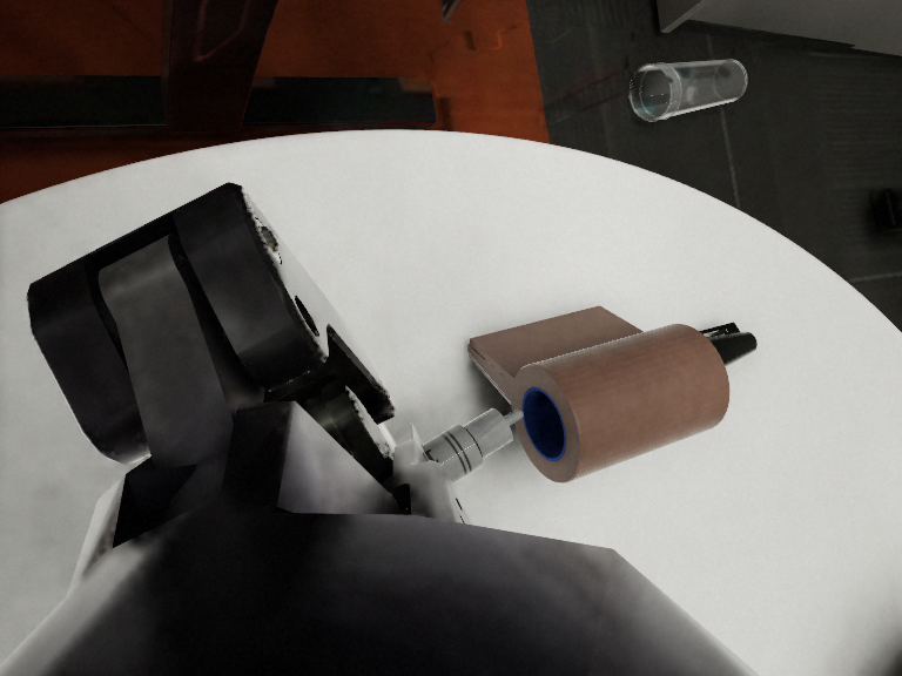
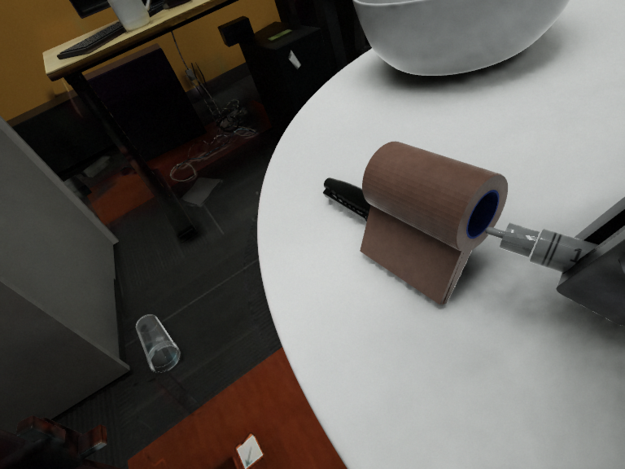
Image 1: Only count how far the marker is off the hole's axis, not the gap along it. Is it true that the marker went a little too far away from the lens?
Yes

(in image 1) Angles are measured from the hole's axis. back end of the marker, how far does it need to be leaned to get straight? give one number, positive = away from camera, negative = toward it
-8.4°

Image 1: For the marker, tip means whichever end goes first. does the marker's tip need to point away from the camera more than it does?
yes

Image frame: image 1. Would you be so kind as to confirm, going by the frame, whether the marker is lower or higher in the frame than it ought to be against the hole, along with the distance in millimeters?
Higher, 4.6 mm

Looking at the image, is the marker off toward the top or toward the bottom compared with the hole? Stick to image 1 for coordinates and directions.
It's off toward the top of the image.

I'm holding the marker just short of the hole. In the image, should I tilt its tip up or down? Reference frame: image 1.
Down

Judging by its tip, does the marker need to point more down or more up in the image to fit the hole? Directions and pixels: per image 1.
down

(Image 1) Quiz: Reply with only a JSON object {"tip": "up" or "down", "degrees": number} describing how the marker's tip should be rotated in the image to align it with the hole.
{"tip": "down", "degrees": 13.4}
